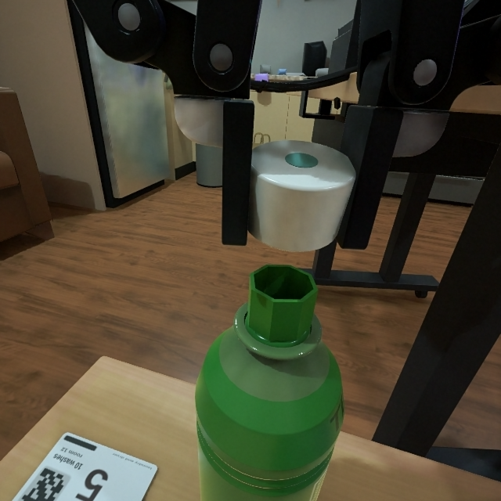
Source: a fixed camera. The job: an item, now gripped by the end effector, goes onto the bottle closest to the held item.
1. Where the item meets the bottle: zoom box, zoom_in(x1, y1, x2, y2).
zoom_in(170, 160, 400, 390)
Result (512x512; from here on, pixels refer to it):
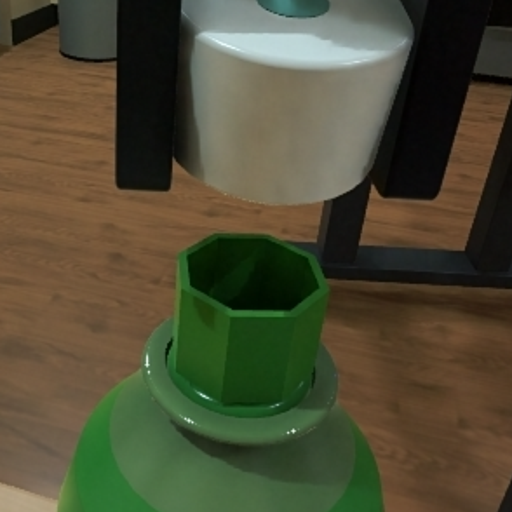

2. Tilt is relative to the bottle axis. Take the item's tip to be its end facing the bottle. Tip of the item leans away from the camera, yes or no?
Yes

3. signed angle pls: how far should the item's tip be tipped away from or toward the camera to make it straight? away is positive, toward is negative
-13°

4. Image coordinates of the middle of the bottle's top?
[251, 271]

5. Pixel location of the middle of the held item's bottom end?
[267, 138]

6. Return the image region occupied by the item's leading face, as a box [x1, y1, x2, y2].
[163, 82, 373, 208]

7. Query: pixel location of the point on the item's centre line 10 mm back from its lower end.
[279, 77]

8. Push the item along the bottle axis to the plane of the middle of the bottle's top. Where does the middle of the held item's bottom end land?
[250, 270]
